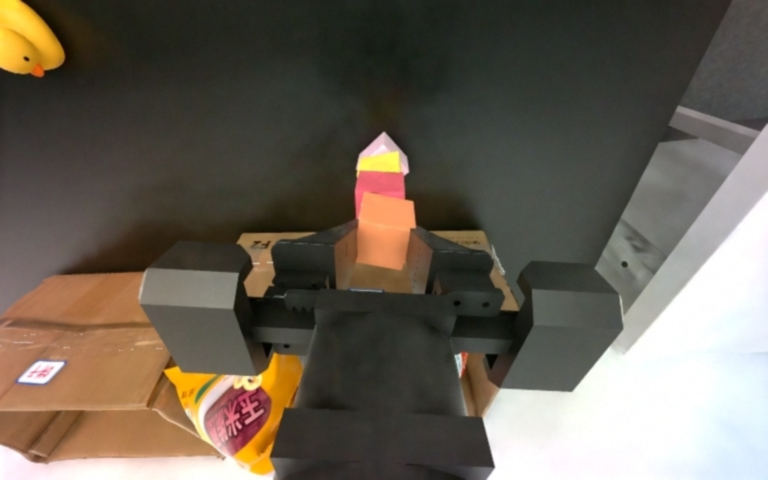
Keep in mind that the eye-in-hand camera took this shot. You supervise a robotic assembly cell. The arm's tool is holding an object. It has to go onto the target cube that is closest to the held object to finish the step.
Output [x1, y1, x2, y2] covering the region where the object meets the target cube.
[320, 160, 430, 270]
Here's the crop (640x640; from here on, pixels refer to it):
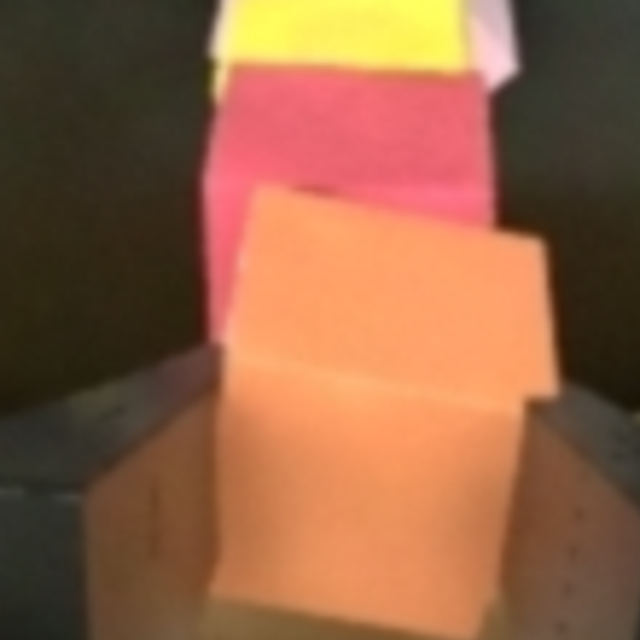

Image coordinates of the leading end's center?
(369, 324)

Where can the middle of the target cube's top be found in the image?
(346, 315)

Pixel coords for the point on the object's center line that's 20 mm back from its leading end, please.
(365, 424)

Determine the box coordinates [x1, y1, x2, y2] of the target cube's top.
[202, 181, 497, 434]

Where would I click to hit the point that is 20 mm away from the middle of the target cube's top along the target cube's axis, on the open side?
(340, 411)

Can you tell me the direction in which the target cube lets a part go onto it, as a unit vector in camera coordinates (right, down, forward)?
[0.02, -0.63, 0.77]

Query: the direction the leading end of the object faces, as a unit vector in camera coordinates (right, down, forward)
[0.03, -0.65, 0.76]

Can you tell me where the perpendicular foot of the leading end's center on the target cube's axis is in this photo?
(346, 324)

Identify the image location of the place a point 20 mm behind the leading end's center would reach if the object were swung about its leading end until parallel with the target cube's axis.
(365, 422)

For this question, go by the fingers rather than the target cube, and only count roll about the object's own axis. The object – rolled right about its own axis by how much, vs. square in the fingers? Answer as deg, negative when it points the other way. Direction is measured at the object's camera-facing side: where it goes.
10

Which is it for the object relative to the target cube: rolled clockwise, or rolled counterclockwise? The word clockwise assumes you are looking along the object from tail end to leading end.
clockwise

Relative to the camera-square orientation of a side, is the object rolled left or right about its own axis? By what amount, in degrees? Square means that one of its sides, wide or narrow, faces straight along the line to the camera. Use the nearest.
11° right

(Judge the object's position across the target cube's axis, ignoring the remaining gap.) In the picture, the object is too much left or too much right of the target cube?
Too much right

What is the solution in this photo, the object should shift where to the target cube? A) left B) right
A
